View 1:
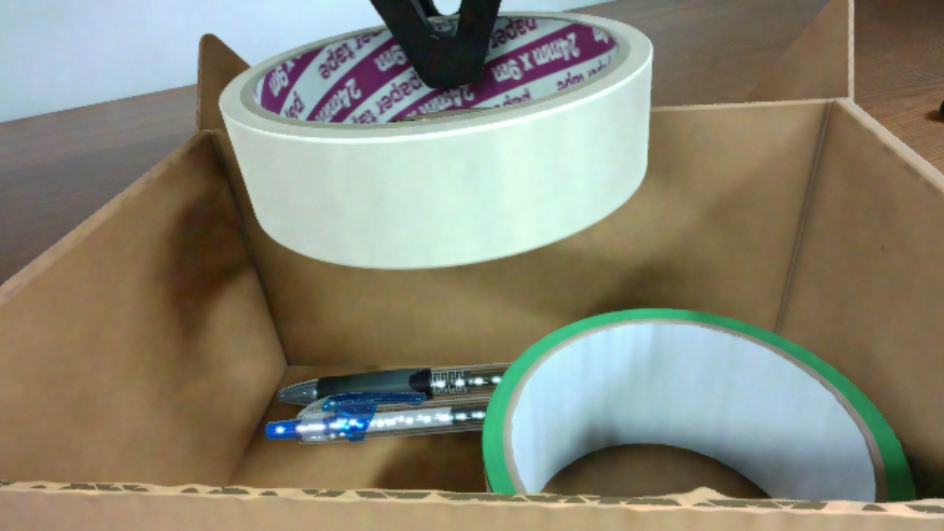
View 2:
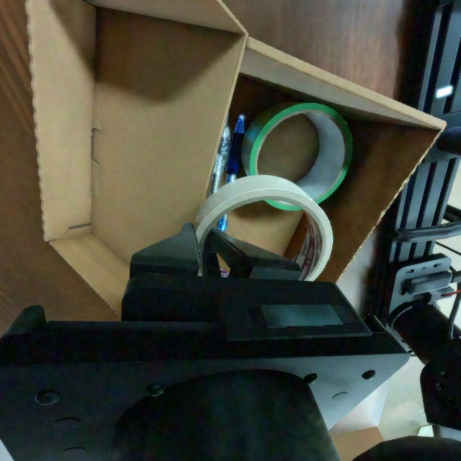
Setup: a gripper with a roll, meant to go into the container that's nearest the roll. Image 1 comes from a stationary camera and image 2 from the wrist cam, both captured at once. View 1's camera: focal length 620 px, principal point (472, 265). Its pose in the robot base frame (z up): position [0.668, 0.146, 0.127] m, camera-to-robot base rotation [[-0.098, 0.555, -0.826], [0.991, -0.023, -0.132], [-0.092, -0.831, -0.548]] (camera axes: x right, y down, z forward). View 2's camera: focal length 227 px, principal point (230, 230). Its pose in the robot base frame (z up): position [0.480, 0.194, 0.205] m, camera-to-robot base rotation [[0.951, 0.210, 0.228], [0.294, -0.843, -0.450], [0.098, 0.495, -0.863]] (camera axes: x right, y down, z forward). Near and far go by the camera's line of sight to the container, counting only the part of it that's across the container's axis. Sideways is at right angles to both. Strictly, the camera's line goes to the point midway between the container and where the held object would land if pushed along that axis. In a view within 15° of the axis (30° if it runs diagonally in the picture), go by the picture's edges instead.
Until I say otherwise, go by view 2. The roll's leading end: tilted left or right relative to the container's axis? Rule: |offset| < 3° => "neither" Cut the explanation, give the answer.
neither
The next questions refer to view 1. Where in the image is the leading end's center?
(449, 164)
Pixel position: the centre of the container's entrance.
(480, 231)
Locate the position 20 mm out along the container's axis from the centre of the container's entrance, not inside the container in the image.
(472, 139)
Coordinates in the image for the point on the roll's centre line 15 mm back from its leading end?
(440, 102)
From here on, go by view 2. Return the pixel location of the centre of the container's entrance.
(287, 228)
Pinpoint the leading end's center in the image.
(255, 235)
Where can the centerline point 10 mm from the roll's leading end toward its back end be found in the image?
(258, 243)
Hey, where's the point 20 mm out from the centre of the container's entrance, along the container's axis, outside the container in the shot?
(296, 243)
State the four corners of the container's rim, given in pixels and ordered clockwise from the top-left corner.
(244, 47), (438, 128), (308, 320), (176, 302)
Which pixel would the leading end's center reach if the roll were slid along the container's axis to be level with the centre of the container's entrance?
(254, 232)
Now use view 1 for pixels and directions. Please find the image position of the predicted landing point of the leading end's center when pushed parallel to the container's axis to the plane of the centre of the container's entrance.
(451, 182)
